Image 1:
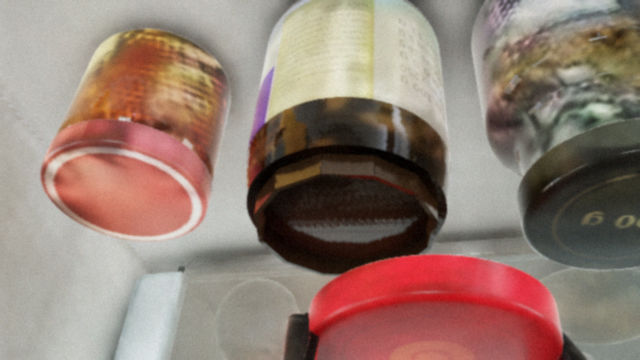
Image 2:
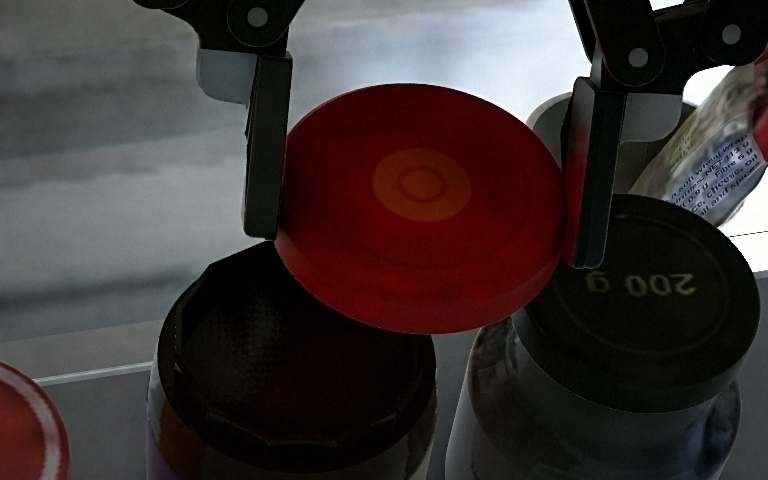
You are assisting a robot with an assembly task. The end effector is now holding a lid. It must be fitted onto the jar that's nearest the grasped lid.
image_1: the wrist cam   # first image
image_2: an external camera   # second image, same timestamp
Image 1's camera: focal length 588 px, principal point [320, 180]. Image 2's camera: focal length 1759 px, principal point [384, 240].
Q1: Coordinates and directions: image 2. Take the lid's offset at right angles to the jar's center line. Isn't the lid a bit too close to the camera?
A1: No
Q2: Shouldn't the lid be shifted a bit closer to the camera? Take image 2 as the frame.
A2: Yes
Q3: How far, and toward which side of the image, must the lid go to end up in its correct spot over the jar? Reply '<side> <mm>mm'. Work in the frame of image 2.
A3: left 22mm
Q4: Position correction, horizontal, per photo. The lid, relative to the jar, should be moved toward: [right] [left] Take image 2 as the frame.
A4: Left
